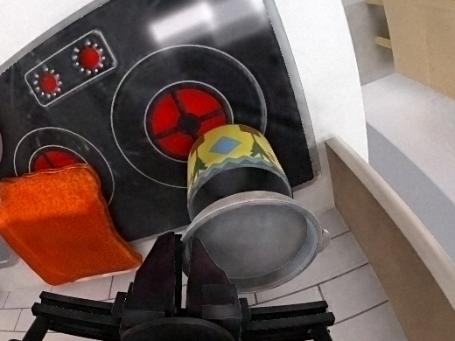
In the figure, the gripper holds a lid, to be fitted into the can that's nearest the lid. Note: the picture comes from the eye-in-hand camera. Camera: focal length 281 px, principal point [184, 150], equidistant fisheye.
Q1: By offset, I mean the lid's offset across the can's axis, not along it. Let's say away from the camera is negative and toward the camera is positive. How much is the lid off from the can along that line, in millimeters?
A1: +12 mm
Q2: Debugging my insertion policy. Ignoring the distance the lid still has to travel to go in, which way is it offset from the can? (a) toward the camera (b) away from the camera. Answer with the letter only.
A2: a
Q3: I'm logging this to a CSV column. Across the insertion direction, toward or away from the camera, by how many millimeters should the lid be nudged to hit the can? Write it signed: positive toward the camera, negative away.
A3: -12
